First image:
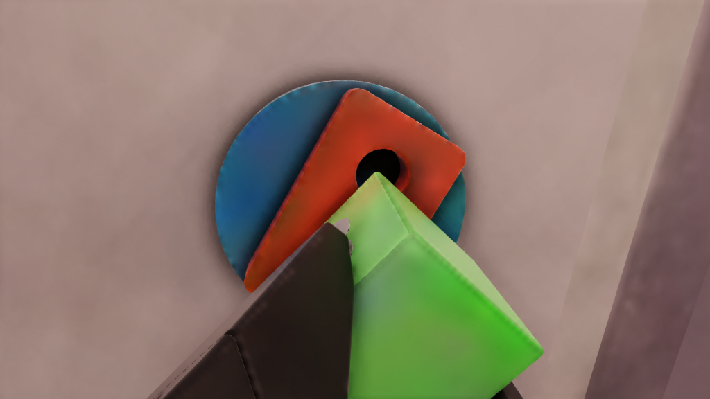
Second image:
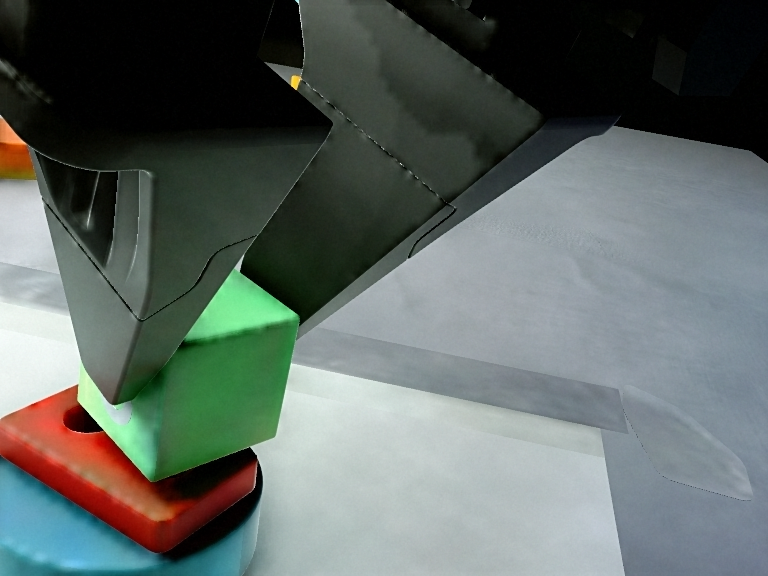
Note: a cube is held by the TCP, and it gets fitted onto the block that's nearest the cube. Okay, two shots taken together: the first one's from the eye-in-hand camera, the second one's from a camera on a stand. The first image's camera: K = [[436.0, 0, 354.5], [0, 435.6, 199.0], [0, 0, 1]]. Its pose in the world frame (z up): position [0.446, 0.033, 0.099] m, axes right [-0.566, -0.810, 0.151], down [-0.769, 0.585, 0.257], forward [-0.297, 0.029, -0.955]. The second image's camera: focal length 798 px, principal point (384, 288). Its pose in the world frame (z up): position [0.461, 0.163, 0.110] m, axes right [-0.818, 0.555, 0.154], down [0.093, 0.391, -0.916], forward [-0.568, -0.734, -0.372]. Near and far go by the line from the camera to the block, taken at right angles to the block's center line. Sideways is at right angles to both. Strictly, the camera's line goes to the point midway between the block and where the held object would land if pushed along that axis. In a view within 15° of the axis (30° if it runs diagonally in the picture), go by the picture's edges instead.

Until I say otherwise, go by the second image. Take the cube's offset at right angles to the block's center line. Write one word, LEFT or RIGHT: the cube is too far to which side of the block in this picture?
RIGHT

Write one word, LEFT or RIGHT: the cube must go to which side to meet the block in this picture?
LEFT

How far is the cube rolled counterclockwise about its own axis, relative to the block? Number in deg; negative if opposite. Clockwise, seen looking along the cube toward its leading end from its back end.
-13.2

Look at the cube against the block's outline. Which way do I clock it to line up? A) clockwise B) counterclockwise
B

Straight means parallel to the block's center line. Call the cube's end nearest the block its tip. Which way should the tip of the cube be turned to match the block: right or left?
Right

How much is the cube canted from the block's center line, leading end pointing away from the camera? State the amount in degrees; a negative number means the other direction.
+3.5

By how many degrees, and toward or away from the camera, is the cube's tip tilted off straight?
3.5 degrees, away from the camera.

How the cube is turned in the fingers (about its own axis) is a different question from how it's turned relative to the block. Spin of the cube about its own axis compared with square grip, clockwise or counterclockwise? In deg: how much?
2.2 deg clockwise

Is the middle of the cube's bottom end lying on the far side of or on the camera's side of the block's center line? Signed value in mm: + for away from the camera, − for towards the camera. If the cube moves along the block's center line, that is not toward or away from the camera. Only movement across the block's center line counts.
+1.4

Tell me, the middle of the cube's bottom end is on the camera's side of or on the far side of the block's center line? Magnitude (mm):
1.4 mm to the far side

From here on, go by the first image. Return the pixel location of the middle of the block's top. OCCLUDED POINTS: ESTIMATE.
(355, 222)

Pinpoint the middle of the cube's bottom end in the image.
(376, 267)

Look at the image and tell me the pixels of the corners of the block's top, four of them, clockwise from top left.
(354, 81), (473, 154), (355, 341), (237, 289)

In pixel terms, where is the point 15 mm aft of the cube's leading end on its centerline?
(390, 312)

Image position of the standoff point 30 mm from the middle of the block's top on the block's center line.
(392, 297)

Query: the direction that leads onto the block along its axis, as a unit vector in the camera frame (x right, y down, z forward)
[-0.15, -0.26, 0.95]

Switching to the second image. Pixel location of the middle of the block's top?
(128, 437)

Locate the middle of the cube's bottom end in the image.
(177, 420)

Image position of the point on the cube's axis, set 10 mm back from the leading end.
(183, 376)

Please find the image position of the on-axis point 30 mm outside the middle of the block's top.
(134, 290)

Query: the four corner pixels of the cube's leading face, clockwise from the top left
(75, 401), (199, 368), (277, 439), (150, 485)

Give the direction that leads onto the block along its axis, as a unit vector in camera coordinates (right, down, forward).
[-0.15, 0.92, 0.37]

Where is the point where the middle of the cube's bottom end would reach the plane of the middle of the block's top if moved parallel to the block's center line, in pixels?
(176, 433)

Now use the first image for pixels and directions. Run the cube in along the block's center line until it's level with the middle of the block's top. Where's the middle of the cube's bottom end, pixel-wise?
(373, 261)

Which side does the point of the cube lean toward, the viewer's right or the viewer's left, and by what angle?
The viewer's right, 4.1°

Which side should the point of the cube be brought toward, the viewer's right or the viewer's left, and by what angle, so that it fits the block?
The viewer's left, 4.1°
